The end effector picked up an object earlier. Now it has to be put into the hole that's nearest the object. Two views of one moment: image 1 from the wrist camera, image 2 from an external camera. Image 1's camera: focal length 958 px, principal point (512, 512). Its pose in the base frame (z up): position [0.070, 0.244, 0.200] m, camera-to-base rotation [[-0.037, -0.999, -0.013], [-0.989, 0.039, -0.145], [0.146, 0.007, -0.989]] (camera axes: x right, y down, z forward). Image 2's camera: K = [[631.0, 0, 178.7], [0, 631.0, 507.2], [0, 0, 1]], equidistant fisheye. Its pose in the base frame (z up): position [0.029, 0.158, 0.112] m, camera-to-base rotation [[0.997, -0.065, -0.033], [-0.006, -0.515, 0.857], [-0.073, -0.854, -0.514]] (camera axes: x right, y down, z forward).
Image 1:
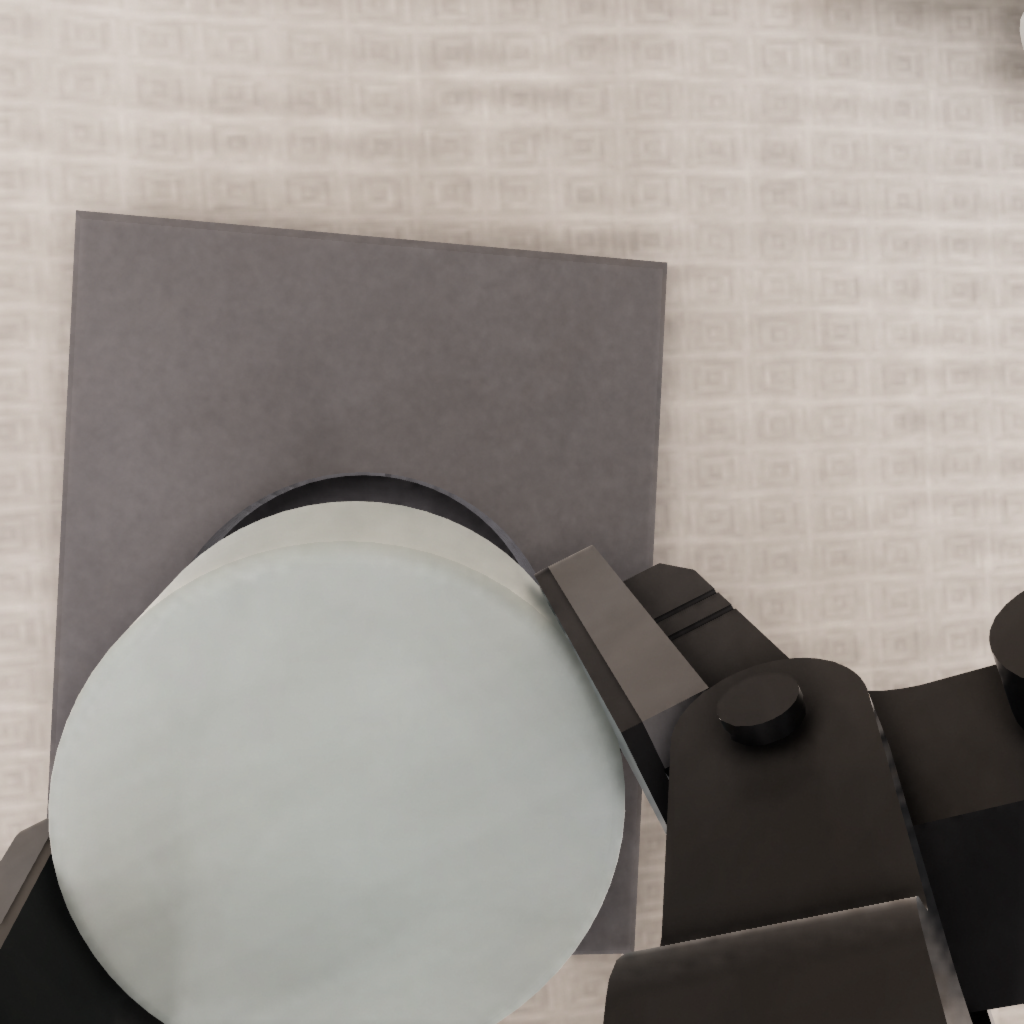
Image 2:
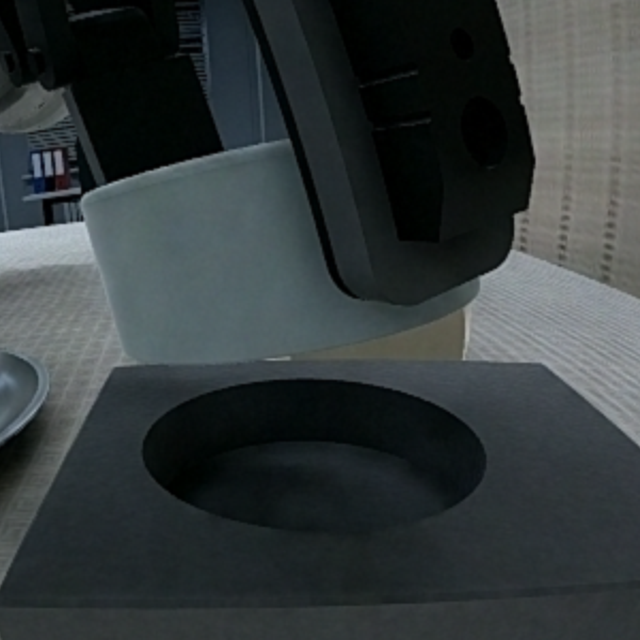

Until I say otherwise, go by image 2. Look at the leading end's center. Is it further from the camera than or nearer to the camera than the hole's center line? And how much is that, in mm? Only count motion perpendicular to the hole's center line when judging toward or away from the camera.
0.1 mm further

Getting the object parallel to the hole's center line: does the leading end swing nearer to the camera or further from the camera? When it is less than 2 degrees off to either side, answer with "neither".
neither

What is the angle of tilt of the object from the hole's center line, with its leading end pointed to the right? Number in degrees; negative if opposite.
10
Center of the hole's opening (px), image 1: (363, 672)
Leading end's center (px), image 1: (357, 726)
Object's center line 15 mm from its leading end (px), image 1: (350, 788)
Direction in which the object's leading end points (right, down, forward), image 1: [-0.11, -0.18, 0.98]
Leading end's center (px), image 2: (298, 303)
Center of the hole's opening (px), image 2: (314, 436)
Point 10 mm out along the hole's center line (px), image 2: (316, 375)
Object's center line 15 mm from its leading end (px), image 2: (276, 201)
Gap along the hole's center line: 20.9 mm
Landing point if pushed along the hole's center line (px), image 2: (298, 435)
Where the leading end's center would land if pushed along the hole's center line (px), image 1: (359, 691)

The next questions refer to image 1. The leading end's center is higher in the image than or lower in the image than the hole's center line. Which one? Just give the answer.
Lower
